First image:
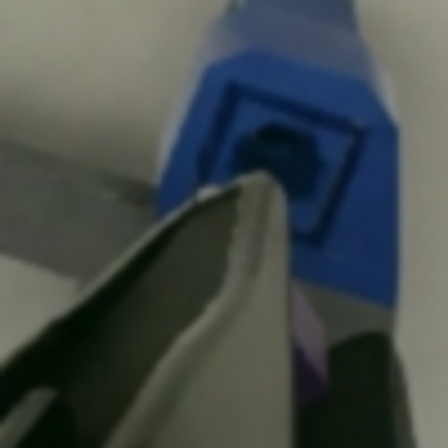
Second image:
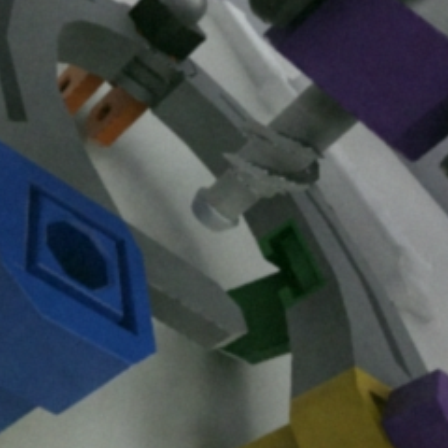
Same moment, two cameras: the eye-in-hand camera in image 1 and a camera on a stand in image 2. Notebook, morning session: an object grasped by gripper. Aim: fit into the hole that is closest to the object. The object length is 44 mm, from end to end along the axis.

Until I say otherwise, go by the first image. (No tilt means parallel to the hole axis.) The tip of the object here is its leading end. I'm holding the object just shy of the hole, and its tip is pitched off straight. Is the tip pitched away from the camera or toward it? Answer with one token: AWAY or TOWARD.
TOWARD

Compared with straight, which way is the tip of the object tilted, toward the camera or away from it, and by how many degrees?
Toward the camera, 4°

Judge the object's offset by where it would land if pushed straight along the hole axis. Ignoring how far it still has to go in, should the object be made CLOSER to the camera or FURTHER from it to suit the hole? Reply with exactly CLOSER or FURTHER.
FURTHER

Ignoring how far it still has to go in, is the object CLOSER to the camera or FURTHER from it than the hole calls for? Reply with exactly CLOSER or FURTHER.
CLOSER

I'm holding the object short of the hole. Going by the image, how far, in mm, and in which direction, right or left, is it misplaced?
7.9 mm, left

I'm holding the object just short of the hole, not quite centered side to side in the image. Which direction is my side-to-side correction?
Rightward.

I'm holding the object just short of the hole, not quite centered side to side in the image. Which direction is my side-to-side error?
Leftward.
